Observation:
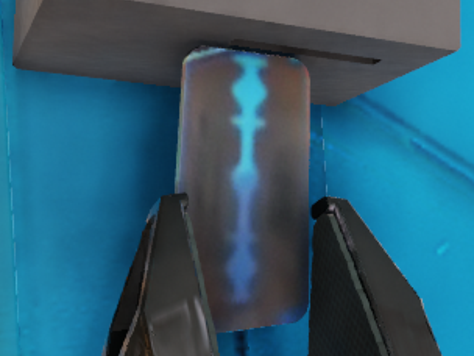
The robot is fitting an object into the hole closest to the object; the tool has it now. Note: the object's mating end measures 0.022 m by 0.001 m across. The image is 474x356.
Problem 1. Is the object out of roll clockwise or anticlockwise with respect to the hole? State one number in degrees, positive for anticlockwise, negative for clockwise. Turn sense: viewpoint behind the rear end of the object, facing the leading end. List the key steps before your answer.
Across its leading end, its midline runs from (188, 42) to (306, 60)
Matched to the hole, that would run from (185, 43) to (311, 59)
So it's rolled about 8° clockwise
=> -8
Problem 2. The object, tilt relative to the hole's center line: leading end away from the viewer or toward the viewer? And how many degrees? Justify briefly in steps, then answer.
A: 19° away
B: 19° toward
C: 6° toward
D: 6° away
If it were straight, the object would be seen about 74° from end-on
It's seen about 80° from end-on
Its rear end leans 80 - 74 = 6° away from the viewer, so its leading end points toward the viewer
=> C
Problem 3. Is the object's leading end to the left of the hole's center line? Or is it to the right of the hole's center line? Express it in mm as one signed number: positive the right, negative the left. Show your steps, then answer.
Leading end at (250, 51), hole at (307, 52)
Gap along the axis ≈ 1.0 mm
Pushed straight in, it lands at (250, 45)
Its miss has a component of 56.8 px to the left
Scale that way ≈ 6.78 px/mm
Offset = 56.8 / 6.78 = 8.4 mm
=> -8.4
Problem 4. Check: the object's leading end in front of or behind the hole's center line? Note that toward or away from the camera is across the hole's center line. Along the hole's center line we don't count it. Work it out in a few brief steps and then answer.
Leading end at (250, 51), hole at (307, 52)
Gap along the axis ≈ 1.0 mm
Pushed straight in, it lands at (250, 45)
Its miss has a component of 5.9 px toward the viewer
Scale that way ≈ 1.95 px/mm
Offset = 5.9 / 1.95 = 3.0 mm
=> In front
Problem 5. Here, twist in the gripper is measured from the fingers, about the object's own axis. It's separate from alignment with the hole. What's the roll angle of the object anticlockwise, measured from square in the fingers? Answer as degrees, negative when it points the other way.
-7
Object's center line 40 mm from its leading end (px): (237, 326)
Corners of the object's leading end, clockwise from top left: (187, 42), (190, 42), (308, 59), (305, 60)
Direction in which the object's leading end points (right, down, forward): [0.04, -1.00, 0.01]
